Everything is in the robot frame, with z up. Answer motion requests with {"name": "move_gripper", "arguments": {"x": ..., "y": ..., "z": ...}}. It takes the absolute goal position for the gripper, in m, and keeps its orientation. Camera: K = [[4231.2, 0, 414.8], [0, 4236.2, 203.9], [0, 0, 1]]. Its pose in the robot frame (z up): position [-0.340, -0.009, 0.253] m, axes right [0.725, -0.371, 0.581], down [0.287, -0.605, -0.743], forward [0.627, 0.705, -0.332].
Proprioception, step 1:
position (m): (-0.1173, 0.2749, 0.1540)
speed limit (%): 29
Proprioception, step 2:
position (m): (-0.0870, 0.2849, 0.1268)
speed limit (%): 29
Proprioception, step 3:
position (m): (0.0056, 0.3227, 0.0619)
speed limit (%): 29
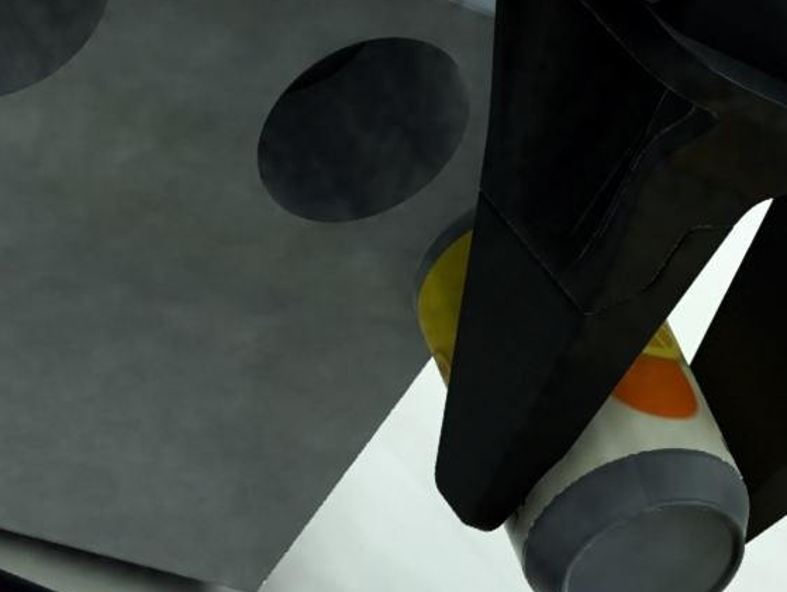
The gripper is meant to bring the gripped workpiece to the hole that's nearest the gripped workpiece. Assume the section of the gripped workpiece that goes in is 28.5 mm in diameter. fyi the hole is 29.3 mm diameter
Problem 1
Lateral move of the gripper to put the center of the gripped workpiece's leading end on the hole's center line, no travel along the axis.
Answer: {"name": "move_gripper", "arguments": {"x": -0.0087, "y": 0.3227, "z": 0.0609}}

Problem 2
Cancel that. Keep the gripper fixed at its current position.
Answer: {"name": "move_gripper", "arguments": {"x": 0.0056, "y": 0.3227, "z": 0.0619}}

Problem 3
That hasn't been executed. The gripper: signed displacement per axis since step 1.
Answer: (0.1229, 0.0478, -0.0921)
